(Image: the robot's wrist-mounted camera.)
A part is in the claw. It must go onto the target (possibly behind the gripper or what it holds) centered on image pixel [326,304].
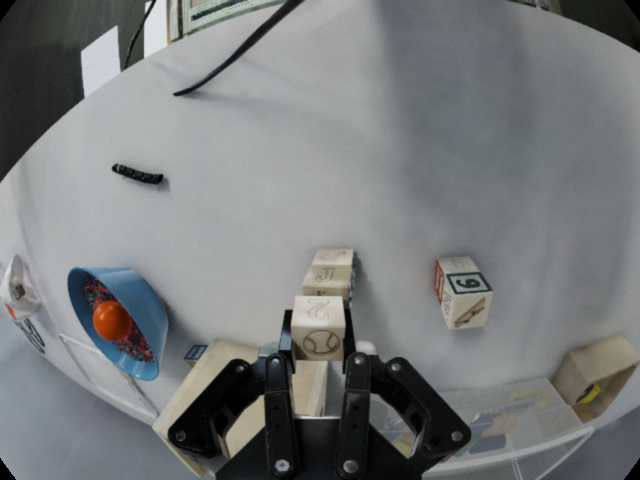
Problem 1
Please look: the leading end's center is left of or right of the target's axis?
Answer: left
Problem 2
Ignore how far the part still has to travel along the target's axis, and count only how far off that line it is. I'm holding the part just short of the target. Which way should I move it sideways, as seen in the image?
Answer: Right.
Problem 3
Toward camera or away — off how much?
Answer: 5.1 mm away from the camera.
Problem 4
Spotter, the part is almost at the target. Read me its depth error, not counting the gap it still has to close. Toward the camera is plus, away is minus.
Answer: -5.1 mm
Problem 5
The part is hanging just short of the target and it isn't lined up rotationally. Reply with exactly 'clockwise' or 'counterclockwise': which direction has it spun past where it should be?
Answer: clockwise
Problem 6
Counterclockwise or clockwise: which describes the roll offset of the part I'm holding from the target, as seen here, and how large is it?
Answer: Clockwise, 5°.
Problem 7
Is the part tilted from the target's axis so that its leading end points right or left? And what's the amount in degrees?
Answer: left, 10°
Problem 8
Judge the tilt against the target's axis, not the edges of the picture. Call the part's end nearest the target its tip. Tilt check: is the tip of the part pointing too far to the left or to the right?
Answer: left
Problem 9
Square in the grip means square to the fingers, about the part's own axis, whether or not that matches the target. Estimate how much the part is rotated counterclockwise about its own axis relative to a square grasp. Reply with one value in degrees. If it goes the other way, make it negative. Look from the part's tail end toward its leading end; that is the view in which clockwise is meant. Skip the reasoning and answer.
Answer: -2
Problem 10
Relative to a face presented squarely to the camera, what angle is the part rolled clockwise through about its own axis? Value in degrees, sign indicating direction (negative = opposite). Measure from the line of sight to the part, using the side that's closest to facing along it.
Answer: 0
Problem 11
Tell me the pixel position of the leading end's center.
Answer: x=318, y=313
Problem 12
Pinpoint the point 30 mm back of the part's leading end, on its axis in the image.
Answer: x=318, y=344
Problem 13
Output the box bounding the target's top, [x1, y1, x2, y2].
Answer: [301, 285, 349, 323]
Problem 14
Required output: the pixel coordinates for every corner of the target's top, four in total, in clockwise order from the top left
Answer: x=301, y=285, x=349, y=286, x=349, y=323, x=305, y=320
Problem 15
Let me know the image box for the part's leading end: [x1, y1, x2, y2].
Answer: [295, 294, 342, 330]
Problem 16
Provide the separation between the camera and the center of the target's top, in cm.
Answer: 18.0 cm
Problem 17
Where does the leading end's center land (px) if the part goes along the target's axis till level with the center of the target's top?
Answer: x=319, y=309
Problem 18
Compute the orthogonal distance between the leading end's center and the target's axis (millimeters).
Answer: 6.0 mm
